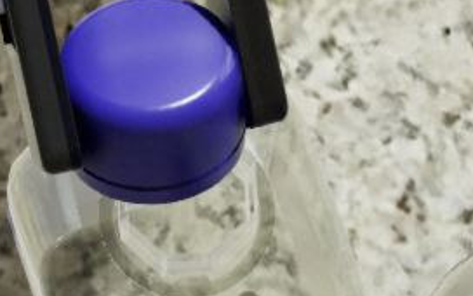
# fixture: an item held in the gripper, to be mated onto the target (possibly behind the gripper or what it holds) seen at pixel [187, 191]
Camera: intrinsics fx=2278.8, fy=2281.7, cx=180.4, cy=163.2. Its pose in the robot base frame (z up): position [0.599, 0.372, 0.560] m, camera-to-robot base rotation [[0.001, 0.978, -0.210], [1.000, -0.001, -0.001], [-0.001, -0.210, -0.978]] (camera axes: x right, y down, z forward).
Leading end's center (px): [154, 135]
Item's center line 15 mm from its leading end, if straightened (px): [153, 114]
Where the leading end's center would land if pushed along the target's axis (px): [155, 147]
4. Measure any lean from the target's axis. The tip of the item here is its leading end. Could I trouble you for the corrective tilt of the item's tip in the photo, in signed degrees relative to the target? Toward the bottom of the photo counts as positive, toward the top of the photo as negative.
-29°
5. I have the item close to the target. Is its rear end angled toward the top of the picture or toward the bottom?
Top
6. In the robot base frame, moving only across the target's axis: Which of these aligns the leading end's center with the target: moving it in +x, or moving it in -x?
+x
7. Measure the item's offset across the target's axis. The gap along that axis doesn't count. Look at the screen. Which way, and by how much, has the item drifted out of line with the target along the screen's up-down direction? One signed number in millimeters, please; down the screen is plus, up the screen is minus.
-7.7 mm
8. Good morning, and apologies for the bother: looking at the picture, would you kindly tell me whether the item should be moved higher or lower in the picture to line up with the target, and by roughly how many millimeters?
Lower, by 7.7 mm
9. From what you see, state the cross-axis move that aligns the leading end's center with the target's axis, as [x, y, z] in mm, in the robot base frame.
[7.7, 5.4, 0.0]
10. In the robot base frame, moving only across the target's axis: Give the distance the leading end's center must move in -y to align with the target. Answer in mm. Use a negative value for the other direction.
-5.4
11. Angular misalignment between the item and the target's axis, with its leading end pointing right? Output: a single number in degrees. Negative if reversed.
3
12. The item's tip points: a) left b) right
b
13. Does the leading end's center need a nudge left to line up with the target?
No
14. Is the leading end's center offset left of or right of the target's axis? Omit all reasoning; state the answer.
Left
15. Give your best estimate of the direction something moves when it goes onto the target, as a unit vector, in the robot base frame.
[0.00, 0.00, -1.00]
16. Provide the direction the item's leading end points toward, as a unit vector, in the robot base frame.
[0.49, 0.05, -0.87]
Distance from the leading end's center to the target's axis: 9.5 mm
